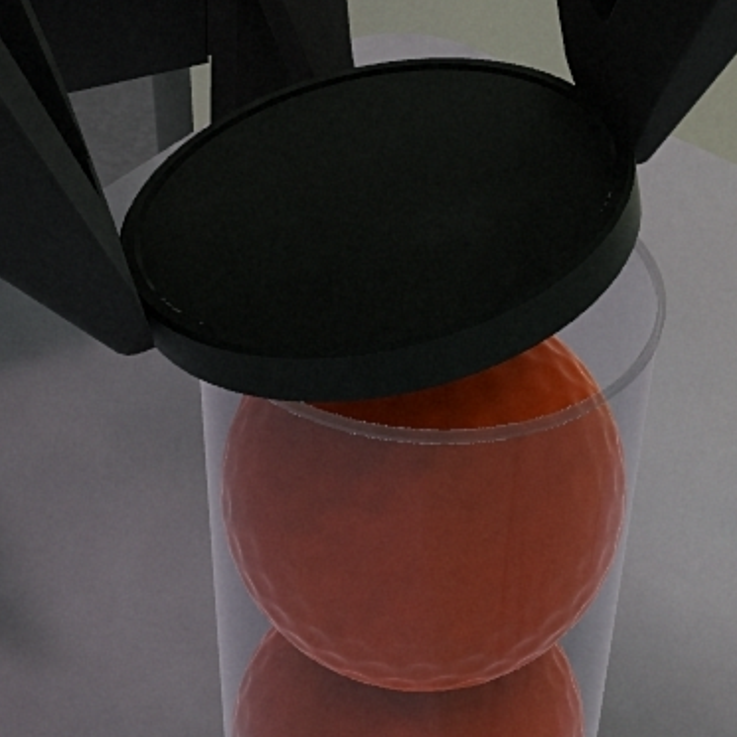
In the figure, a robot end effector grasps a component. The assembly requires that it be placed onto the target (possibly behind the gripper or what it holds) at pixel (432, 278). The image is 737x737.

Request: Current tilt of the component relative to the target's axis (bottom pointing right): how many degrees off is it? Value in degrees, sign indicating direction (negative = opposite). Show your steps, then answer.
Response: Bottom at (387,236)
10 mm back along its center line: (363,143)
If it were straight, that would be at (389,142)
The difference has a component of 26.5 px left
At about 11.45 px/mm, that's 26.5 / 11.45 = 2.3 mm
Its back end leans asin(2.3 / 10) = 13° that way, so its bottom points right
Answer: 13
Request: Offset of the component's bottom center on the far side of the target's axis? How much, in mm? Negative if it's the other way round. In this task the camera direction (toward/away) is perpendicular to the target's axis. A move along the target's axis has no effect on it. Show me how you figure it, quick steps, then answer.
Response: Bottom at (387,236), target at (432,278)
Gap along the axis ≈ 8.1 mm
Pushed straight on, it lands at (386,306)
Its miss has a component of 30.1 px closer to the camera
Scale that way ≈ 6.25 px/mm
Offset = 30.1 / 6.25 = 4.8 mm
Answer: -4.8
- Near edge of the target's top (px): (429,436)
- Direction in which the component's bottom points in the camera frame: [0.12, 0.73, 0.68]
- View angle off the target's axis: 54°
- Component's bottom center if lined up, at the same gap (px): (435,208)
